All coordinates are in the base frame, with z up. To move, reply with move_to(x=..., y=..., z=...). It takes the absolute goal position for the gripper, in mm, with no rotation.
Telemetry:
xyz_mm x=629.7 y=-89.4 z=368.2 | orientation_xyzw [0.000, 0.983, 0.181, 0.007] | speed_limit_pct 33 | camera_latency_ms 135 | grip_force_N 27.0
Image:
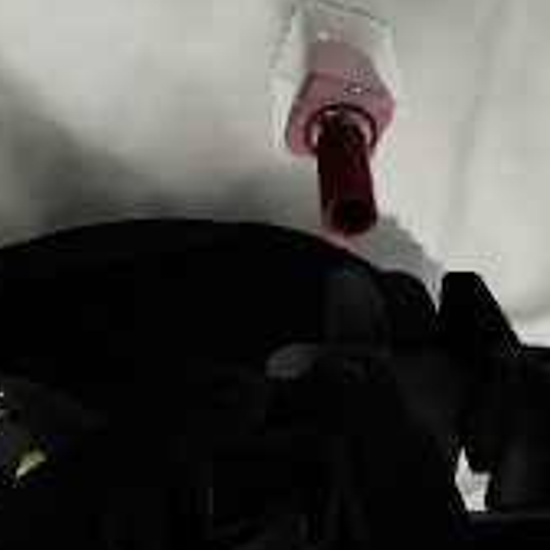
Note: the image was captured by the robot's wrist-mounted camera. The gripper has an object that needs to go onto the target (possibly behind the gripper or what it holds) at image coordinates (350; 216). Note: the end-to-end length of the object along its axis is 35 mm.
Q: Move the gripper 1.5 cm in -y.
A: move_to(x=629.7, y=-104.4, z=368.2)

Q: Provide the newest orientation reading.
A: [0.000, 0.983, 0.181, 0.007]
